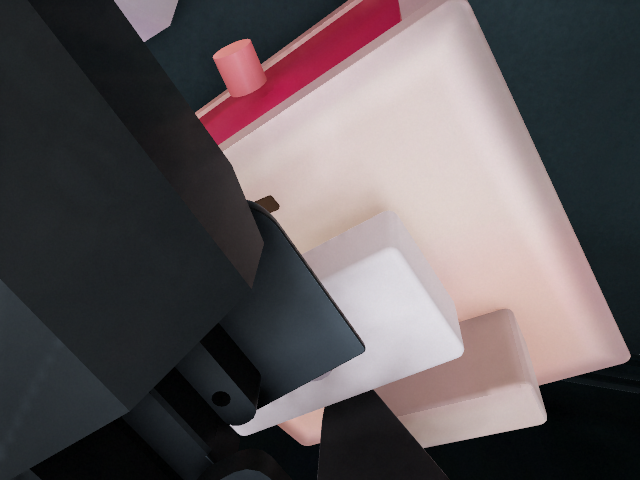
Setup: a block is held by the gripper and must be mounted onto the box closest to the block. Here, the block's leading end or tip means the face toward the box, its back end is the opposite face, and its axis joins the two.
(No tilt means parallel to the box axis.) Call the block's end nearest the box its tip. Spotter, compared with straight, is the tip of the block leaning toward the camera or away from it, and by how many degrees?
Away from the camera, 8°

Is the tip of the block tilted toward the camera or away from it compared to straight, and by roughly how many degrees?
Away from the camera, 8°

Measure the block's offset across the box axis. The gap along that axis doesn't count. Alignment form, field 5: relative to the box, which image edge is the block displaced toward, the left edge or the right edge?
Left edge

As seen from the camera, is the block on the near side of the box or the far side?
near
